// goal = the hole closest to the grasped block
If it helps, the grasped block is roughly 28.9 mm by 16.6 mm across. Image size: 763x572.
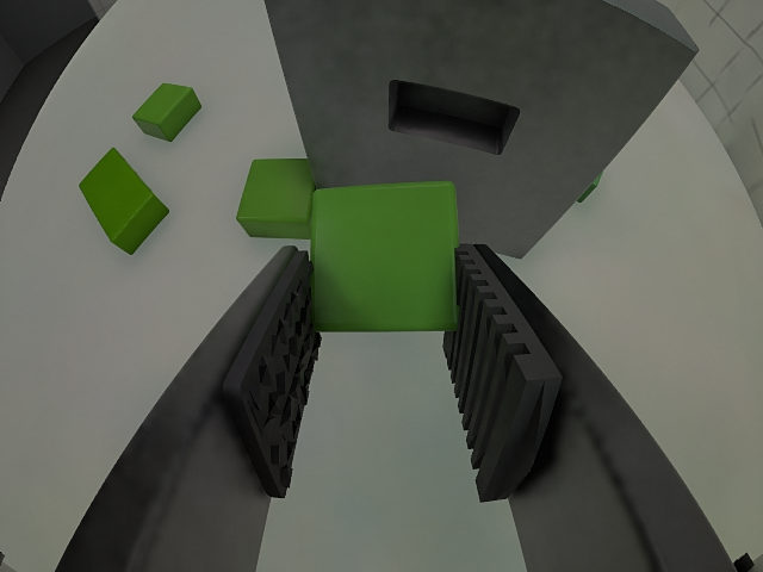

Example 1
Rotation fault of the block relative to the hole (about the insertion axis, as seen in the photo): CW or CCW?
CCW
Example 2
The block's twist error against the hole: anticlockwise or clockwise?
The twist error is anticlockwise.
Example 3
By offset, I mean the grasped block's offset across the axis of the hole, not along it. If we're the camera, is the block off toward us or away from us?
away from us
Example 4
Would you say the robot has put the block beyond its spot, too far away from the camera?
Yes
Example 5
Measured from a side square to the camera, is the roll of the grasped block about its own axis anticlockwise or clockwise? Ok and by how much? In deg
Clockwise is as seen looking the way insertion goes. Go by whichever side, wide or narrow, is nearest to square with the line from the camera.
Anticlockwise, 7 degrees
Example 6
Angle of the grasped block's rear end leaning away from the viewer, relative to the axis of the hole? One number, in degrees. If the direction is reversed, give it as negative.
10
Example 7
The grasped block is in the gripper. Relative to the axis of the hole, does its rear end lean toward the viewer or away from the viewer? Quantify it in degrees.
Away, 10 degrees
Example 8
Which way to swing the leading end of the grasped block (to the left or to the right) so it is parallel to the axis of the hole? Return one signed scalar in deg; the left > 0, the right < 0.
-15
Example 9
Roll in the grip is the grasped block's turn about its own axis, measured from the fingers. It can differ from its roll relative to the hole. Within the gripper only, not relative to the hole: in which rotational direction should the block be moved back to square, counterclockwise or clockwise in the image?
Clockwise
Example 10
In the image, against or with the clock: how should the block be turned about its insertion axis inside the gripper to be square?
with the clock
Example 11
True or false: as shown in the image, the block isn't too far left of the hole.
False
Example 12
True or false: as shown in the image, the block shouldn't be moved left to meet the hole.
True
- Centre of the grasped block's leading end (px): [386, 196]
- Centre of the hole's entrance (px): [450, 118]
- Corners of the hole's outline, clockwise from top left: [389, 78], [521, 108], [500, 156], [388, 130]
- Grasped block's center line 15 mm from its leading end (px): [387, 264]
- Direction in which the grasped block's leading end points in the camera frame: [-0.01, -0.99, 0.11]
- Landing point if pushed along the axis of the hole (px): [406, 127]
